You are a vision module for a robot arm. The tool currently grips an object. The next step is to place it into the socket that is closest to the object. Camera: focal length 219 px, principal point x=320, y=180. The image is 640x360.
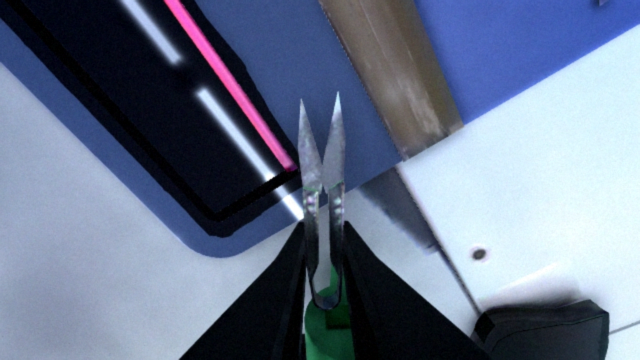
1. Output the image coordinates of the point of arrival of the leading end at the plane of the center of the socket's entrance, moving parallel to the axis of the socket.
x=326, y=307
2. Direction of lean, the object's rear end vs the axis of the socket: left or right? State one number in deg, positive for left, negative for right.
0
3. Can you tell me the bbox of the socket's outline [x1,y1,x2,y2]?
[324, 304, 369, 329]
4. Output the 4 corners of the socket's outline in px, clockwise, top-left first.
x=324, y=305, x=363, y=304, x=369, y=327, x=325, y=329
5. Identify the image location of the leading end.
x=326, y=304
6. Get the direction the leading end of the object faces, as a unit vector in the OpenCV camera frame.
[0.03, 0.94, 0.33]
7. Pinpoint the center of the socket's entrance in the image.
x=345, y=316
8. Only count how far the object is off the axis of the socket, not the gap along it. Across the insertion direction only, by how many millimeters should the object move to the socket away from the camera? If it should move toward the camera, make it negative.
-4 mm
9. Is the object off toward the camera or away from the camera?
away from the camera
